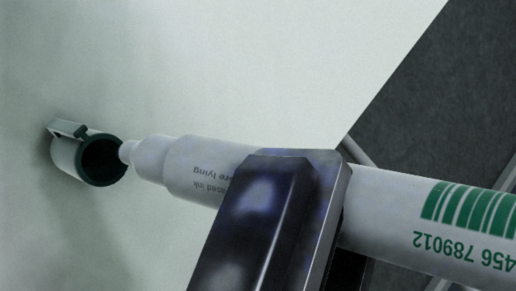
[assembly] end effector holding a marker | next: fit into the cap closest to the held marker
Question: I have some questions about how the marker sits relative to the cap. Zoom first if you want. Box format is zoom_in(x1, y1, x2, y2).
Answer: zoom_in(60, 70, 190, 200)
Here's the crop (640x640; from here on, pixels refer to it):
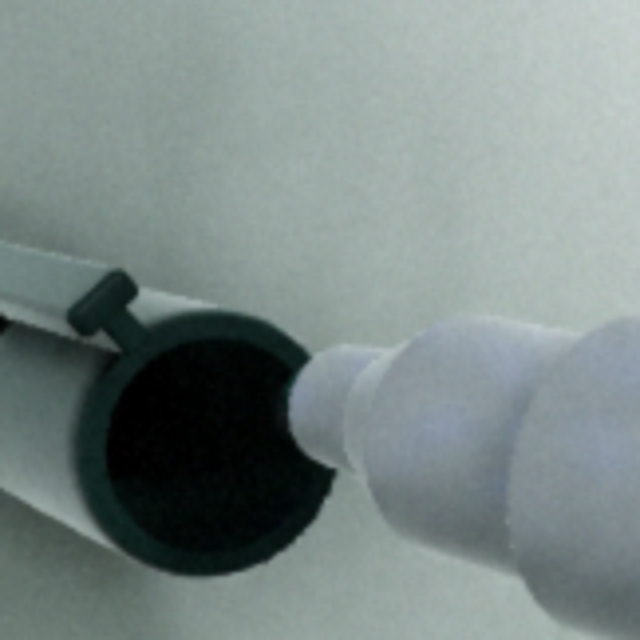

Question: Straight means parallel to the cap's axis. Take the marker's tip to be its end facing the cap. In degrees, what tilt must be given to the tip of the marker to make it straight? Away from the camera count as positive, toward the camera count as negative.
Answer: +16°
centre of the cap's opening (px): (214, 445)
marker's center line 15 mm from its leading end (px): (454, 433)
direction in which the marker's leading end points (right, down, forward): [-0.76, -0.14, 0.63]
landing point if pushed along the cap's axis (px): (226, 374)
